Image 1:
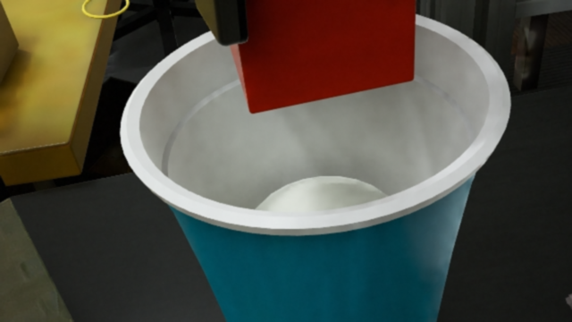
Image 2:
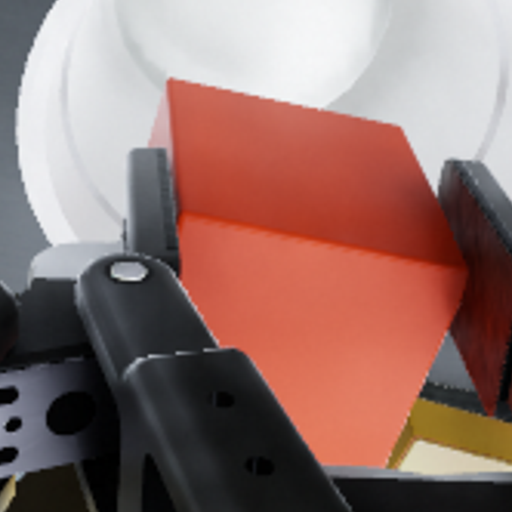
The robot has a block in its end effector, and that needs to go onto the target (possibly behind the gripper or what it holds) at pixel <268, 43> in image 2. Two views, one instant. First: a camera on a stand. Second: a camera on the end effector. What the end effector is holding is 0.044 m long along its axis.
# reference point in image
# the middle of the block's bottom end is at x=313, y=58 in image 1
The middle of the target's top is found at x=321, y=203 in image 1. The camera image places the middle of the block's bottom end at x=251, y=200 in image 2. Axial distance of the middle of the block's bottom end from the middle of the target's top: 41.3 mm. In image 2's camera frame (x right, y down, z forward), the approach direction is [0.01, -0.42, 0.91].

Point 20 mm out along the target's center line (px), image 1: x=316, y=152
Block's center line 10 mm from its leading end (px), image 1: x=310, y=26
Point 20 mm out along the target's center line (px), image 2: x=282, y=85
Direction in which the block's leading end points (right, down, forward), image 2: [0.02, -0.43, 0.90]
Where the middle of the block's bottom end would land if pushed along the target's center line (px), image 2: x=228, y=99
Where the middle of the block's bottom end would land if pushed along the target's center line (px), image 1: x=324, y=170
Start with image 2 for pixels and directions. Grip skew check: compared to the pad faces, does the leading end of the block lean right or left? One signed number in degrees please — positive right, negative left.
-1
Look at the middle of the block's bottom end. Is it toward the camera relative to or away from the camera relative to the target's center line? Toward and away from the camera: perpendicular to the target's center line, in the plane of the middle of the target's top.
Away
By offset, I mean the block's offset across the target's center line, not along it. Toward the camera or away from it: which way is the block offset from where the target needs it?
Away
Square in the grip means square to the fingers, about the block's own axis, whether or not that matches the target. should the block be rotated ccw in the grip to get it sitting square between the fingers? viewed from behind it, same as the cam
yes
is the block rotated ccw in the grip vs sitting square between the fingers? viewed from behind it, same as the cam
no
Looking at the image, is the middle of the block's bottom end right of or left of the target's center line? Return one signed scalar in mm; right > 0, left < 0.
-11.5
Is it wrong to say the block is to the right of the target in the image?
Yes
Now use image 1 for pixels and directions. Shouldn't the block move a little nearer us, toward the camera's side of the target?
Yes
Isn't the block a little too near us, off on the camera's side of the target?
No
